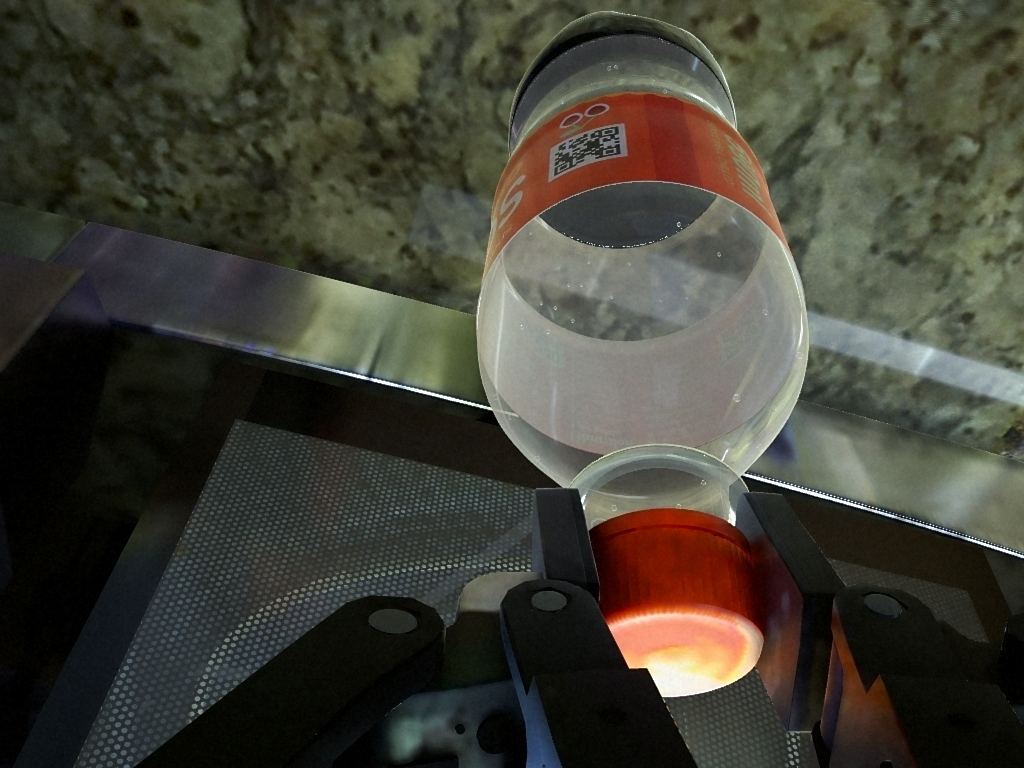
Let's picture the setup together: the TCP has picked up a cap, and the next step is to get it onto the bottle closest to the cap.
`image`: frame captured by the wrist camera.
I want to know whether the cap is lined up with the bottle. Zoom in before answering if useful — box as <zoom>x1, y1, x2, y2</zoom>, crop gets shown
<zoom>510, 390, 880, 760</zoom>
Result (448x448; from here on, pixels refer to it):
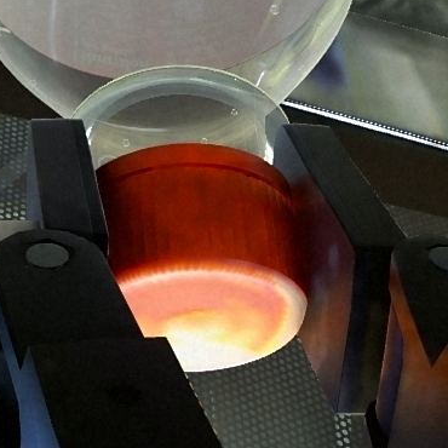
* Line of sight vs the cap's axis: 57.3 deg
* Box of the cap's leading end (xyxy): [71, 143, 292, 264]
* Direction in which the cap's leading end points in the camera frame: [0.02, -0.73, 0.68]
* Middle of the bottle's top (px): (176, 162)
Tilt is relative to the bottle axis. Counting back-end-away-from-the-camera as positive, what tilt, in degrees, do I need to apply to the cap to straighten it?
-11.0 degrees
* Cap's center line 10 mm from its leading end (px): (187, 274)
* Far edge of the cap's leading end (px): (185, 264)
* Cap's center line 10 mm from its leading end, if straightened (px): (186, 265)
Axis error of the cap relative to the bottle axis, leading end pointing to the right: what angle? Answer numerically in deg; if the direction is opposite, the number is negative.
-0.4
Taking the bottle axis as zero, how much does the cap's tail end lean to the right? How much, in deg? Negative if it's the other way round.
0.4
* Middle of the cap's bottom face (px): (181, 208)
